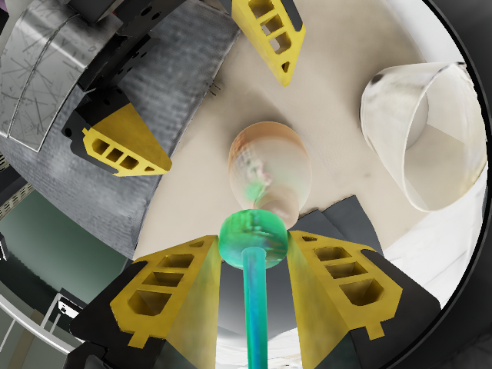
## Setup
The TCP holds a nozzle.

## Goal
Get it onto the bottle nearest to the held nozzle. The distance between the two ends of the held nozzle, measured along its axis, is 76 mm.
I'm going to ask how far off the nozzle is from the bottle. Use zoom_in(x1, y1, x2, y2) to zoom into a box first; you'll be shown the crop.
zoom_in(90, 79, 380, 369)
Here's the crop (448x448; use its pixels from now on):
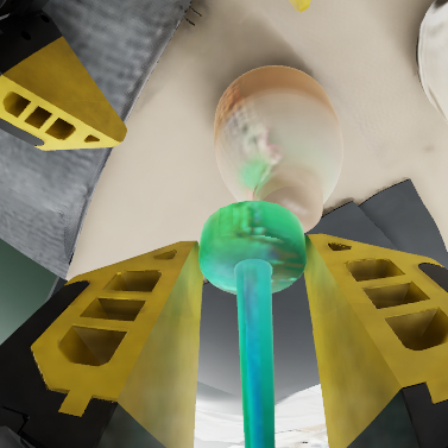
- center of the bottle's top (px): (290, 213)
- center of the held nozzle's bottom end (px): (252, 237)
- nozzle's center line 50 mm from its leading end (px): (255, 398)
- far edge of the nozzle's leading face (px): (257, 268)
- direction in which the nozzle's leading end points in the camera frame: [0.01, -0.57, 0.82]
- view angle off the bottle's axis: 40°
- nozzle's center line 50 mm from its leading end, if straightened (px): (254, 393)
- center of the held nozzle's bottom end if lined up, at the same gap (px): (296, 250)
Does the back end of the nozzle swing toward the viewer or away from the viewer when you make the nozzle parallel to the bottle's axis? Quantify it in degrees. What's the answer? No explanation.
toward, 4°
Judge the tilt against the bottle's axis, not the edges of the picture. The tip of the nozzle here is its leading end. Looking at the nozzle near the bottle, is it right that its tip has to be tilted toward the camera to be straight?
No
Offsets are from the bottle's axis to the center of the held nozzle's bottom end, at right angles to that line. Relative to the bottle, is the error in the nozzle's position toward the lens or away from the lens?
Toward the lens
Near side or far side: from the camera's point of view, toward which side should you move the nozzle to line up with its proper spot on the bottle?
Far side
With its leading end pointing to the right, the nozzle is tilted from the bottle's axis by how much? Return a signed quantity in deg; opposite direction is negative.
0
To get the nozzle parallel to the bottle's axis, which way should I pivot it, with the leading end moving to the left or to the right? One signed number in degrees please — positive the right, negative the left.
0
